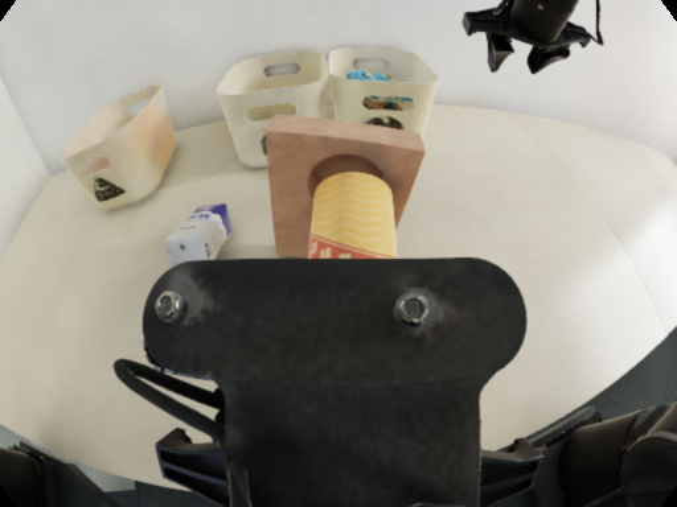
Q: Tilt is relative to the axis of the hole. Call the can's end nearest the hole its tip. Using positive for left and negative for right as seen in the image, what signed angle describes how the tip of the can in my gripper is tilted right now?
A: 1.9°

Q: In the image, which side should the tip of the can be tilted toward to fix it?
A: Right

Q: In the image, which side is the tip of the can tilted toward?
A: Left

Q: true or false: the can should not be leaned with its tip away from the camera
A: false

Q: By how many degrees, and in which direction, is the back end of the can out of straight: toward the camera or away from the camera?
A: 9.1°, away from the camera

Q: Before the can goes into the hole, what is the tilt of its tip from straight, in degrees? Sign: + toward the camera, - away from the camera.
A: +9.1°

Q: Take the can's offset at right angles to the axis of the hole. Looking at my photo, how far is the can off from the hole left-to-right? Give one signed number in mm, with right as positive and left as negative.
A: +6.4 mm

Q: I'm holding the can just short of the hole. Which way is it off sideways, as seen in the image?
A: Right.

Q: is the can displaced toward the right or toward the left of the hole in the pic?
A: toward the right

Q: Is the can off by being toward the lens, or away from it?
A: Away from the lens, 6.4 mm.

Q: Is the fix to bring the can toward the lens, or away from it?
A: Toward the lens, 6.4 mm.
